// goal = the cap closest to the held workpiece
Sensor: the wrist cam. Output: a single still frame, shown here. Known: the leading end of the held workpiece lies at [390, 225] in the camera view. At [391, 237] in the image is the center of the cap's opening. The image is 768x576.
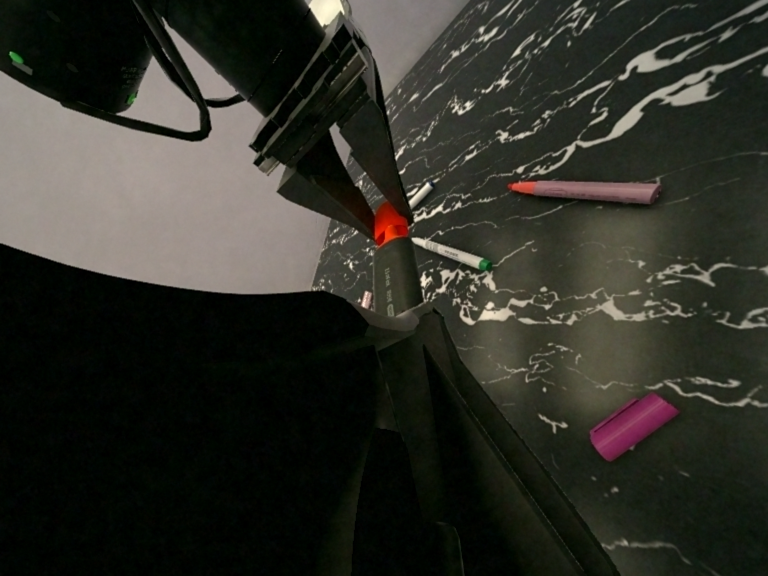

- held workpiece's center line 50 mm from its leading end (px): [395, 279]
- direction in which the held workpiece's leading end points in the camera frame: [-0.04, -0.75, 0.66]
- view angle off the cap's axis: 43.9°
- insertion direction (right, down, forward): [-0.05, -0.83, 0.56]
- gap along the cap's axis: 0.0012 m
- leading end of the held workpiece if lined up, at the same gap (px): [391, 238]
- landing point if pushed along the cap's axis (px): [390, 224]

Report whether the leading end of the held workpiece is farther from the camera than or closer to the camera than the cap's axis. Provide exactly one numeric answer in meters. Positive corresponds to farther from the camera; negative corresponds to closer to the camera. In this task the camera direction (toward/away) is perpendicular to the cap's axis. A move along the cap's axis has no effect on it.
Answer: -0.0116

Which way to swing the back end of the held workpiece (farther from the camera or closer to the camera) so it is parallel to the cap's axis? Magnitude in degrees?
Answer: farther, 7.3°

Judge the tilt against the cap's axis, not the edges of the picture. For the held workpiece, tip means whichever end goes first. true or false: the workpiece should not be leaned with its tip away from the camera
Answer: true
